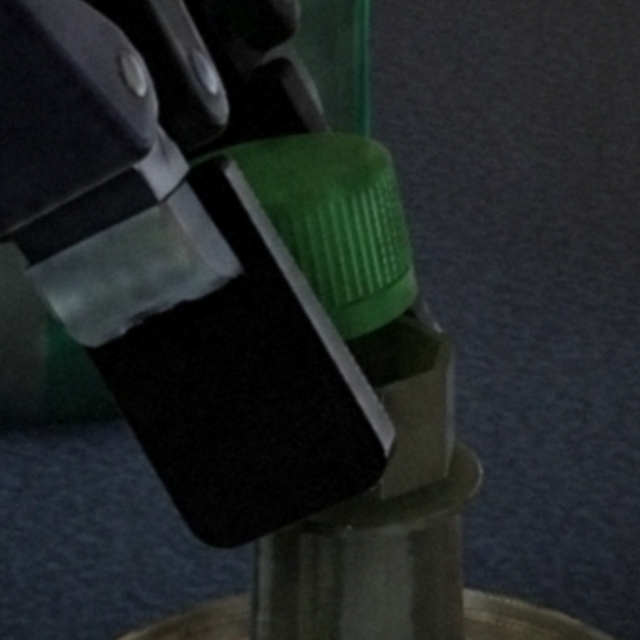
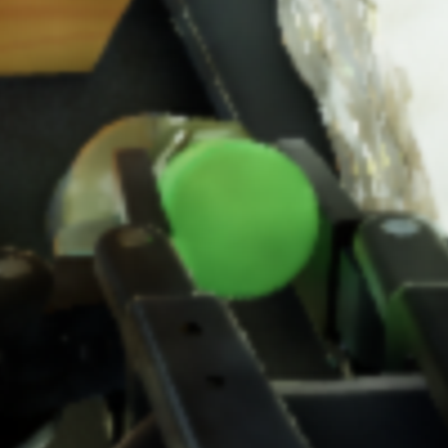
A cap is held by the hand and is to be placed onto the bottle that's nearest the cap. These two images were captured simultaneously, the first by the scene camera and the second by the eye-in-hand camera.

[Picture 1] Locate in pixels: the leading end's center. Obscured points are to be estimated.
(293, 314)
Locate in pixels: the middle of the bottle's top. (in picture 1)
(355, 351)
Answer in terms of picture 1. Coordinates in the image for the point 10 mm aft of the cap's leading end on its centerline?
(275, 223)
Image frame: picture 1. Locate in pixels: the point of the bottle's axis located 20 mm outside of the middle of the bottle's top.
(355, 171)
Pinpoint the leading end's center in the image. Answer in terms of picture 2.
(223, 209)
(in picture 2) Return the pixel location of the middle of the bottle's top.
(220, 175)
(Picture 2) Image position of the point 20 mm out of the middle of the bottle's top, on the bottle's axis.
(251, 161)
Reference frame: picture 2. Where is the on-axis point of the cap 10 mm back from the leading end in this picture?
(235, 217)
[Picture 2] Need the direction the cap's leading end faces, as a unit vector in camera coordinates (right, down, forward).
[-0.02, -0.04, 1.00]
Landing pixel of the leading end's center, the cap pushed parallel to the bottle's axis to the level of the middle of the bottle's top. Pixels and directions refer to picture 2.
(218, 211)
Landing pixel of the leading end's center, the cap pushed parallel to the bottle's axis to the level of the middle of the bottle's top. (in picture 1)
(293, 344)
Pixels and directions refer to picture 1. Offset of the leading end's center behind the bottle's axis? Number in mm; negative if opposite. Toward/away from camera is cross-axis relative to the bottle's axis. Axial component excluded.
2
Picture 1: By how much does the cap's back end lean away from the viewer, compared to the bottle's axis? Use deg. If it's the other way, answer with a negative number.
6
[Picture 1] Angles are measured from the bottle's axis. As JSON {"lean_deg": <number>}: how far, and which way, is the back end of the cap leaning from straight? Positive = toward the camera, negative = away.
{"lean_deg": -6}
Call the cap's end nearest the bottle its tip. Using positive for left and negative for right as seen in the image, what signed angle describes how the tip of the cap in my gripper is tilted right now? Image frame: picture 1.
-10°
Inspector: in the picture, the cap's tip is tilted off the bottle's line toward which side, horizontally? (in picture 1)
Right
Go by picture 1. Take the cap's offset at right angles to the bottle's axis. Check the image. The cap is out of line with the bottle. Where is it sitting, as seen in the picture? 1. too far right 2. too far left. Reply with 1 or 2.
2
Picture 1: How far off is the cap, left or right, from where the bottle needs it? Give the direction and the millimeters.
6 mm left
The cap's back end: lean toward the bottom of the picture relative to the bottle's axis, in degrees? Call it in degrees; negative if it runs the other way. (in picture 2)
9
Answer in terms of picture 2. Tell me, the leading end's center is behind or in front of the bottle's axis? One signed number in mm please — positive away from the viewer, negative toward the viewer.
-3
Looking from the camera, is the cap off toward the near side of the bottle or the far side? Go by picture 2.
Near side
